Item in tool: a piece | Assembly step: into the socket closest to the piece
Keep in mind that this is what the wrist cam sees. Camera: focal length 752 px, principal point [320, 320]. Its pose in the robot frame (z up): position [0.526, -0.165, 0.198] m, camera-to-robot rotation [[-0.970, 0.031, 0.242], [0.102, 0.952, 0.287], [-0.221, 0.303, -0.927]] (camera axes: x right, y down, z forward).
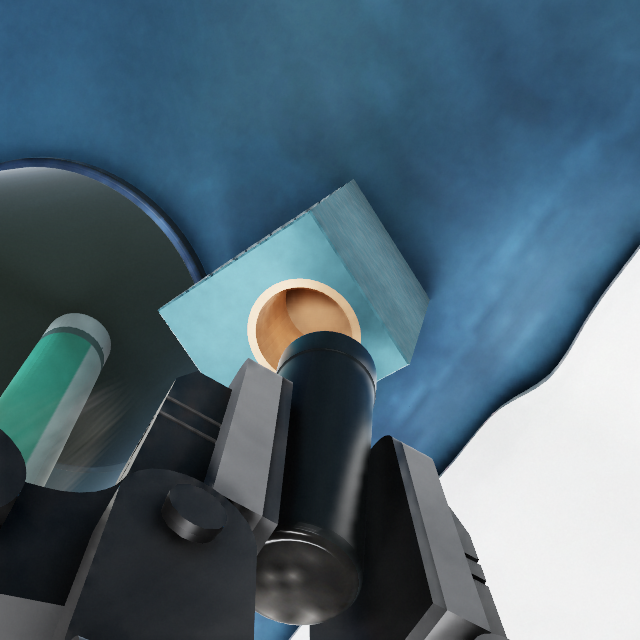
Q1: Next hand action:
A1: Tilt the piece's back end 8 deg to the left and 8 deg toward the top of the picture, pivoting on its leading end. Move the piece 8 mm to the left. Then guide it straight in.

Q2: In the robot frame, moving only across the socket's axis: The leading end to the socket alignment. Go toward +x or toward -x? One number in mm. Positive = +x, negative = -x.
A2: 8

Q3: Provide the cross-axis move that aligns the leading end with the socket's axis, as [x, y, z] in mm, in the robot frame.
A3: [7.9, -1.3, 0.0]

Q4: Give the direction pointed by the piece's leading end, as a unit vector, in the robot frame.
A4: [0.12, -0.16, -0.98]

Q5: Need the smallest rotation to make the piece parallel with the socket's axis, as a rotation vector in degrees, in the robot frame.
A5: [9, 7, 0]

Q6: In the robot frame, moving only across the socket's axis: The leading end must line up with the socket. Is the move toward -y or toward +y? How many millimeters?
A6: 1 mm -y
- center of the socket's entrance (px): [303, 335]
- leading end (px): [327, 374]
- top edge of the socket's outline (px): [302, 287]
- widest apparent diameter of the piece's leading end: 99 px
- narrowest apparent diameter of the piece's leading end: 85 px

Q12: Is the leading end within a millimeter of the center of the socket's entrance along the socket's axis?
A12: no
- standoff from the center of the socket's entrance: 16 mm
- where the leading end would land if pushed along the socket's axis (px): [345, 341]
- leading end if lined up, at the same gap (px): [279, 367]
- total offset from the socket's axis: 8 mm
